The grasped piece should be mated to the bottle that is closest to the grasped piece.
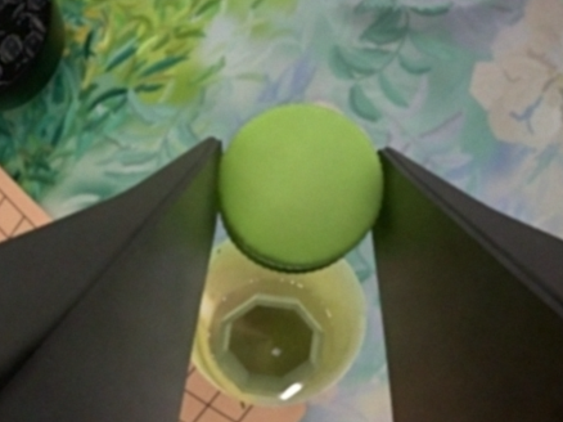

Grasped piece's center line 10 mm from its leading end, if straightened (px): [297, 191]
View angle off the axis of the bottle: 12°
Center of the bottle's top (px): [270, 349]
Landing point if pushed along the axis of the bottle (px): [293, 204]
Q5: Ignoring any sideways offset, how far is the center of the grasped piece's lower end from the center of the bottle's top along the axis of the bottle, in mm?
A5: Can't tell exactly when looking along the axis: about 14 to 27 mm. A side view would help.
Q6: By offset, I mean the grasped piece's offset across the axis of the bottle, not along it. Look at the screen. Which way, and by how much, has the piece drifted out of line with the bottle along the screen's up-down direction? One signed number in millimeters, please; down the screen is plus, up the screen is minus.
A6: -37 mm
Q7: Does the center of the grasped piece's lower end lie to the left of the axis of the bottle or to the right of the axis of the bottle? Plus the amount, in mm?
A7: 5 mm right
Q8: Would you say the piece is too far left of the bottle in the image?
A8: No
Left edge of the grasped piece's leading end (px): [216, 195]
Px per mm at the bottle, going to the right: 4.2
